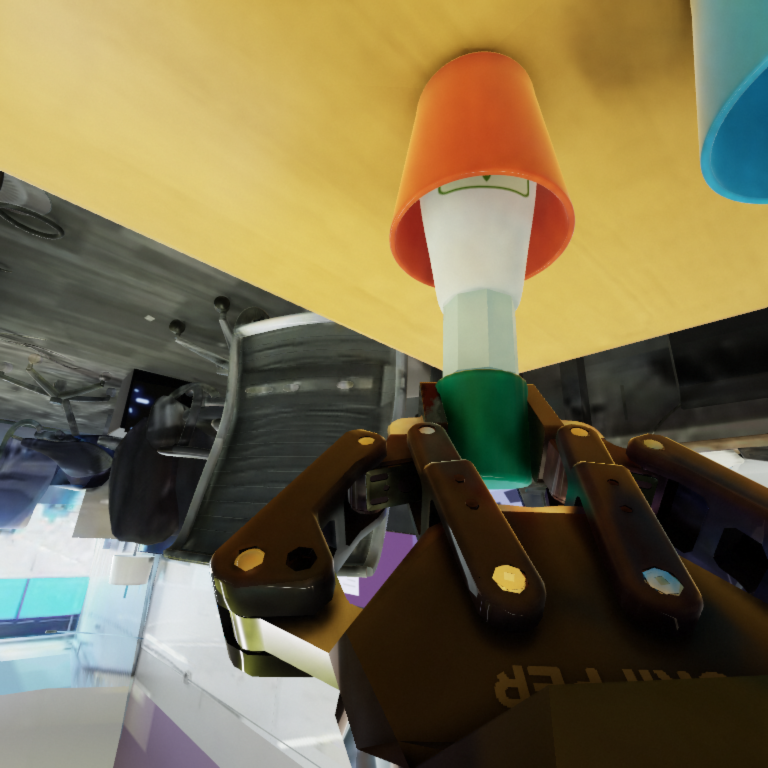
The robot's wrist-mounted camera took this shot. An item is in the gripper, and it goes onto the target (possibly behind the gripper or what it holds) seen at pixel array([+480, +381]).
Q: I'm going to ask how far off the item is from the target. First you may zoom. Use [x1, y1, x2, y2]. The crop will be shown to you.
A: [390, 350, 550, 510]
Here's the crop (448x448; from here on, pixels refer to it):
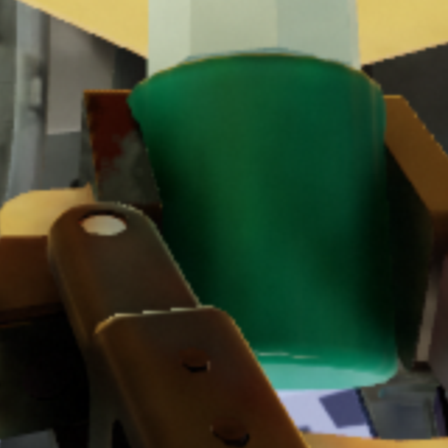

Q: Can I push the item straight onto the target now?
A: Yes. It's lined up and straight, so push it straight on.
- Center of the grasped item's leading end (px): (251, 95)
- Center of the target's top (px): (254, 88)
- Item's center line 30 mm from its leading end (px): (258, 313)
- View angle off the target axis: 69°
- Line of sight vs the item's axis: 70°
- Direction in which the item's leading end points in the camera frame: [0.05, -0.94, 0.34]
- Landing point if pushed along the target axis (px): (251, 89)
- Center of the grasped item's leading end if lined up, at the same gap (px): (254, 93)
